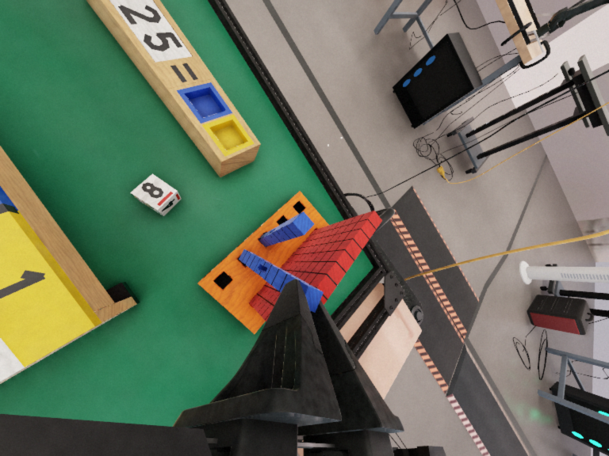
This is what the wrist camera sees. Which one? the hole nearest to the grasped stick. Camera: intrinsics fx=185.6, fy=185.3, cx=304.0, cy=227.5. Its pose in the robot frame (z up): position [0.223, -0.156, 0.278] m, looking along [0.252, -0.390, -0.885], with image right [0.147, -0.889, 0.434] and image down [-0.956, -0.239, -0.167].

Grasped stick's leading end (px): (246, 256)
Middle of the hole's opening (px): (246, 258)
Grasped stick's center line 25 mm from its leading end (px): (252, 260)
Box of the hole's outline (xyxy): [236, 249, 255, 267]
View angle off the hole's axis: 9 deg
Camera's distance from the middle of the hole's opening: 25.2 cm
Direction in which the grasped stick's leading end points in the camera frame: [-0.56, -0.07, 0.83]
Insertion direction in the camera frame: [-0.43, 0.17, 0.89]
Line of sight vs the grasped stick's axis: 21 deg
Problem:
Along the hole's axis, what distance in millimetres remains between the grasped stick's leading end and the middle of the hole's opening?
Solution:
Hard to tell when looking along the axis: about 0 to 16 mm. A side view would help.
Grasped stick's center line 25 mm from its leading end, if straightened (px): (249, 255)
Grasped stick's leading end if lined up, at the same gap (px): (246, 258)
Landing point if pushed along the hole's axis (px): (245, 256)
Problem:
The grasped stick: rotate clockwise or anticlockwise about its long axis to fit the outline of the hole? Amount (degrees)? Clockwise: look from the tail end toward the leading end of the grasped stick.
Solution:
21 deg clockwise
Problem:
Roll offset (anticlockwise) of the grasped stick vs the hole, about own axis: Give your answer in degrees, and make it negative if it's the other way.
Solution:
21
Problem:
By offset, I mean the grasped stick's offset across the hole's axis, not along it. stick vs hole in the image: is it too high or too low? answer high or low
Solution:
high
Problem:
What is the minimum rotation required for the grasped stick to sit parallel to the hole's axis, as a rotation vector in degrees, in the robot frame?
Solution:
[-11, 11, 0]
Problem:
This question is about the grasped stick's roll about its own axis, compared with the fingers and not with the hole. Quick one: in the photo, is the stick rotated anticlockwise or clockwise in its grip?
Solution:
It's rotated anticlockwise in its grip.
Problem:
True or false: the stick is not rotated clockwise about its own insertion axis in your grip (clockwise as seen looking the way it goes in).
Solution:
True
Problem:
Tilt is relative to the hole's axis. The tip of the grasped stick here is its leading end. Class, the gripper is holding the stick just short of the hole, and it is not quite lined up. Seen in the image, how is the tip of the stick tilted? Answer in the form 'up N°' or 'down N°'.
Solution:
up 13°
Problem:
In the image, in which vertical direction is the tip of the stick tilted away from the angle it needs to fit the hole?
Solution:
Up
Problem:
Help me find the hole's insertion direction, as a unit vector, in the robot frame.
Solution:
[0.00, 0.00, -1.00]
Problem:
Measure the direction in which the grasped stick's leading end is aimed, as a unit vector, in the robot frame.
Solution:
[0.20, 0.19, -0.96]
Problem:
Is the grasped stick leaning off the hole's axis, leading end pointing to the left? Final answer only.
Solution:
Yes
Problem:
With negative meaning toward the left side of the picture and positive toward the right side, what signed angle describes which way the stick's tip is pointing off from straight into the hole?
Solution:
-9°
